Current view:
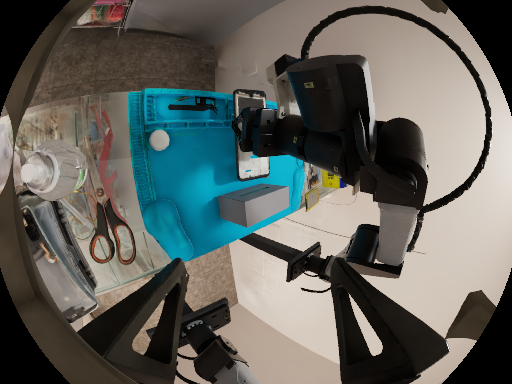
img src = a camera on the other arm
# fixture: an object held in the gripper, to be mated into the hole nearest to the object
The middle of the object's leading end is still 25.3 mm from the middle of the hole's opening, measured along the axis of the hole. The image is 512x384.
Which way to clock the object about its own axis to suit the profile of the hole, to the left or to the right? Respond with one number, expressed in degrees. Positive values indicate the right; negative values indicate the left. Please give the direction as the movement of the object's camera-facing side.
10
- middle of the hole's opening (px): (255,191)
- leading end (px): (254,178)
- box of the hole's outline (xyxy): [240, 187, 269, 195]
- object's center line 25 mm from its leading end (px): (253,165)
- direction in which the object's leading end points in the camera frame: [0.07, 0.97, 0.25]
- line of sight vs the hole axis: 76°
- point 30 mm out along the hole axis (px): (254,175)
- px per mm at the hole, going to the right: 0.5
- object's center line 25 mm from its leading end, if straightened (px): (253,165)
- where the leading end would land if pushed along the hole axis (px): (255,192)
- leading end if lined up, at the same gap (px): (254,178)
